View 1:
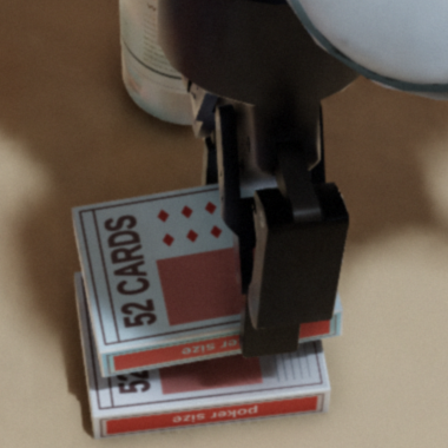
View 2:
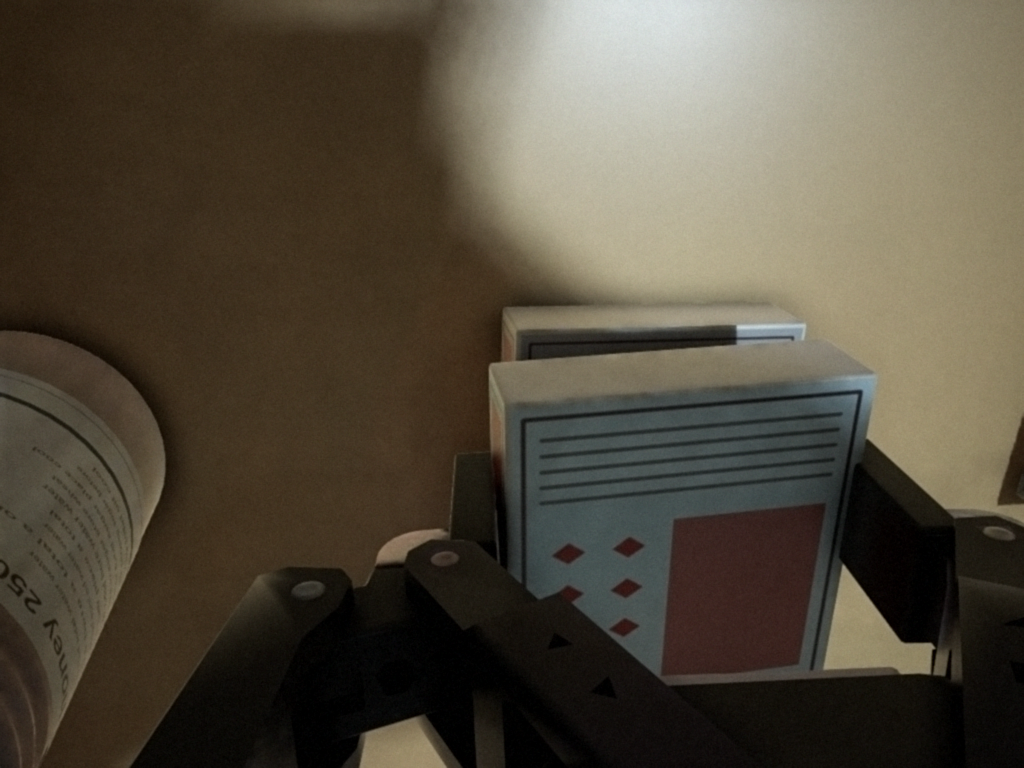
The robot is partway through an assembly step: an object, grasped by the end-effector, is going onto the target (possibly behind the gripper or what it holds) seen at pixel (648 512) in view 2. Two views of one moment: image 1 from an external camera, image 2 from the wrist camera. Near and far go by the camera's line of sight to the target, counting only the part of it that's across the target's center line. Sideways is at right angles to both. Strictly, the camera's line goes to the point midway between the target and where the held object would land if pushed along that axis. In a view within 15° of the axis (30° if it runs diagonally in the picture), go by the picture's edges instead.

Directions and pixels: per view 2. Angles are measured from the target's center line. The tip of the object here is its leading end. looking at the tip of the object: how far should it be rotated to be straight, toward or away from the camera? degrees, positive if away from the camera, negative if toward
+2°

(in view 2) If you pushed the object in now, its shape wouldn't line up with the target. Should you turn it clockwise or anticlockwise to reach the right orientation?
Turn it clockwise.

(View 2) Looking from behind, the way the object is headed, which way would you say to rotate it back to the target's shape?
Clockwise.

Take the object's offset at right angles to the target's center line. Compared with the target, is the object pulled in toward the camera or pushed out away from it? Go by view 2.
Pulled in

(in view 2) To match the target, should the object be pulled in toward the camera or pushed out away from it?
Pushed out

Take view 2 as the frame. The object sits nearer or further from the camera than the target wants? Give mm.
Nearer, 6 mm.

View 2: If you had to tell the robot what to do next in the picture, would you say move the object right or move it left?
I'd say move it right.

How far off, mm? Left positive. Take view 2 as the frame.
4 mm
